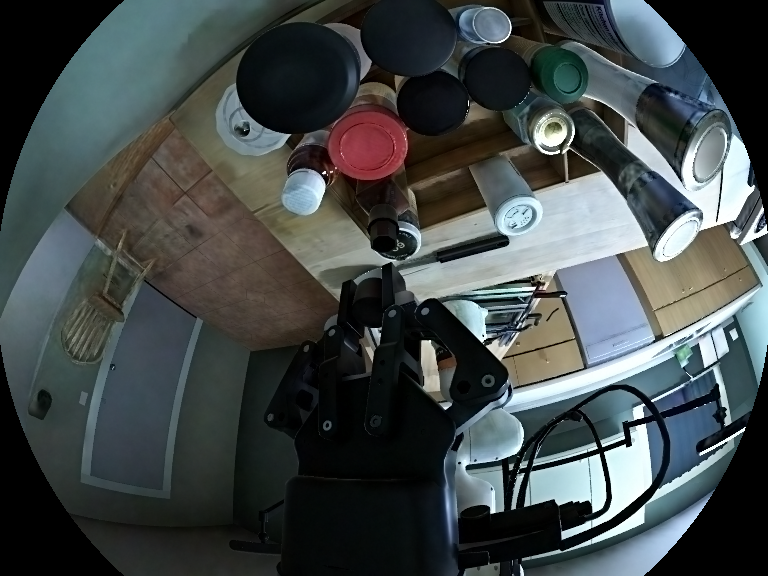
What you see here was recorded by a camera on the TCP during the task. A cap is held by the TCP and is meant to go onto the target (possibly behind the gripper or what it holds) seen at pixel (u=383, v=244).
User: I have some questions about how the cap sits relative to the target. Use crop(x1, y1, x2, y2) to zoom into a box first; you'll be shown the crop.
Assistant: crop(320, 210, 460, 350)
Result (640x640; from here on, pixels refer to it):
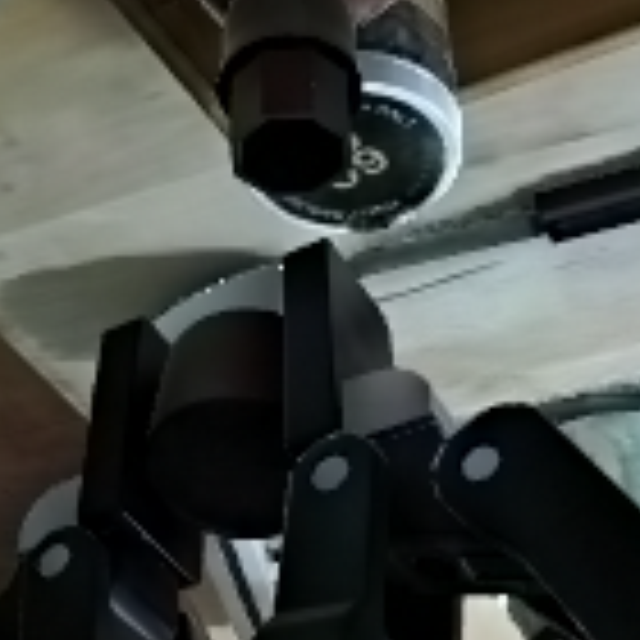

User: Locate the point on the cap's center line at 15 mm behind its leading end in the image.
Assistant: [243, 449]

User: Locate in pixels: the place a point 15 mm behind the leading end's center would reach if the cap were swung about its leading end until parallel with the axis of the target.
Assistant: [253, 468]

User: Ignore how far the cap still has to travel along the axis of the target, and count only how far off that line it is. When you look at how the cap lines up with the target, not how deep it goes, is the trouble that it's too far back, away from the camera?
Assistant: Yes

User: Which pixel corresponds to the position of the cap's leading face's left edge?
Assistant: [165, 374]

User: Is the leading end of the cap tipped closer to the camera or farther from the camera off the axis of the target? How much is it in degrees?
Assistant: 16.3° farther

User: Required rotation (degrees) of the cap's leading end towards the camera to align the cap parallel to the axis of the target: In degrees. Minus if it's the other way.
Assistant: +16.3

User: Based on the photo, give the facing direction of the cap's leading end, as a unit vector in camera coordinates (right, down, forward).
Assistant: [0.07, -0.63, 0.78]

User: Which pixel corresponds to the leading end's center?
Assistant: [253, 379]

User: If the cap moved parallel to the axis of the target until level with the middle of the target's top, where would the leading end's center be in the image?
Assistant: [256, 164]

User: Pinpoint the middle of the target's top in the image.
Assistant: [292, 155]

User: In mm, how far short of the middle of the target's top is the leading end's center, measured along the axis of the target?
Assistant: 43.2 mm

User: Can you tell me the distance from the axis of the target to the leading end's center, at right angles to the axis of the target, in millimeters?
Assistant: 6.3
